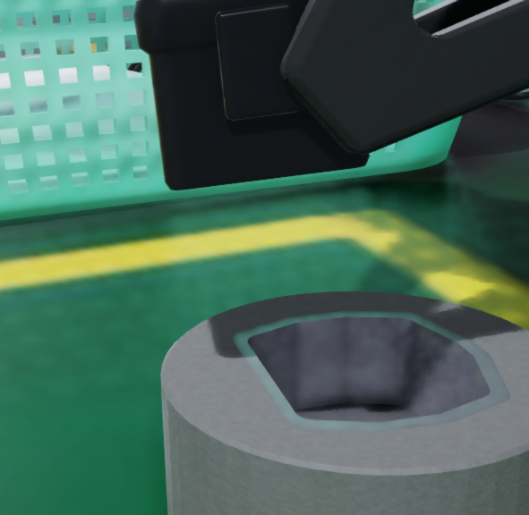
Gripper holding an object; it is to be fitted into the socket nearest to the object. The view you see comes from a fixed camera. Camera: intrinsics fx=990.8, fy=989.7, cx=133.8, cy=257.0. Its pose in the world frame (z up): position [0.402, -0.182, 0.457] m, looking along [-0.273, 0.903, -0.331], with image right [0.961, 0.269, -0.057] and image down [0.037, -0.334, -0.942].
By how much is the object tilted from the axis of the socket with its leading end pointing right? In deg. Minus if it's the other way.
5
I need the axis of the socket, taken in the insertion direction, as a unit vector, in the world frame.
[0.00, 0.00, -1.00]
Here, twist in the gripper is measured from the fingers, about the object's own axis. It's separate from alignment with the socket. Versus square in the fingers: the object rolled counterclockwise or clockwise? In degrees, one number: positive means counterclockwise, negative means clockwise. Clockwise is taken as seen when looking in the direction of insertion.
-9
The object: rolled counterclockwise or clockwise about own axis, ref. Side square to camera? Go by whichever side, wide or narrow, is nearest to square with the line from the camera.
counterclockwise
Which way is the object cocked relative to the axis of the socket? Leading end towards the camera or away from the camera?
towards
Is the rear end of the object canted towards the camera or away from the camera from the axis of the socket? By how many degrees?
away, 6°
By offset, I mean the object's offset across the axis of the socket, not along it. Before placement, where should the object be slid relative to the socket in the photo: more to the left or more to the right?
It should be slid more to the right.
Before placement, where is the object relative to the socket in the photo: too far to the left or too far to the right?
It's too far to the left.
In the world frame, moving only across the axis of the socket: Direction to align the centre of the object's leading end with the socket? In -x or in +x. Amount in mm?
+x, 14 mm
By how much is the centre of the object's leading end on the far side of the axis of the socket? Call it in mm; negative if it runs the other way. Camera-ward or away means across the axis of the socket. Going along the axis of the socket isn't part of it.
-8
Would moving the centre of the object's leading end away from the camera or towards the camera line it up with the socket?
away
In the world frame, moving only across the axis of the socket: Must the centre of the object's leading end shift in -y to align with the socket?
no
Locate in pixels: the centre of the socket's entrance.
(360, 363)
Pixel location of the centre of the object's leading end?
(257, 166)
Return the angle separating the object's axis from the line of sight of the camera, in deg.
82°
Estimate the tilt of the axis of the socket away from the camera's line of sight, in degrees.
64°
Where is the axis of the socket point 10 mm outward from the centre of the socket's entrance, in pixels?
(361, 303)
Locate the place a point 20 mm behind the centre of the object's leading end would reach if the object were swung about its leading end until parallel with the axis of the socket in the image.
(255, 18)
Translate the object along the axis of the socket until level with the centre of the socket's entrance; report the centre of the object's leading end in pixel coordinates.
(261, 384)
